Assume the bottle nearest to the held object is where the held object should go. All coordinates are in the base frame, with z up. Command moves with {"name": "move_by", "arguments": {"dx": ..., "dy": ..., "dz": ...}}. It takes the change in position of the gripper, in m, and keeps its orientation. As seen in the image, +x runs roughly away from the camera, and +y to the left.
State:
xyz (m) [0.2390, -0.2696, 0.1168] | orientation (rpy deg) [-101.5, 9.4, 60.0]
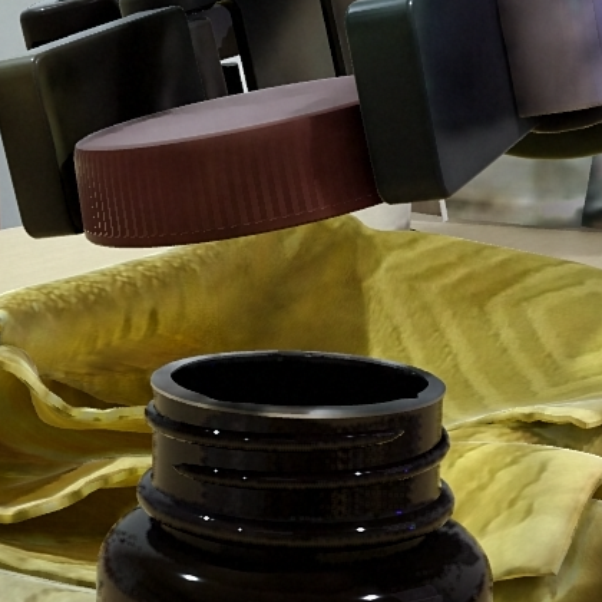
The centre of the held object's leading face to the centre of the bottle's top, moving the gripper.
{"name": "move_by", "arguments": {"dx": 0.0044, "dy": -0.0047, "dz": -0.0215}}
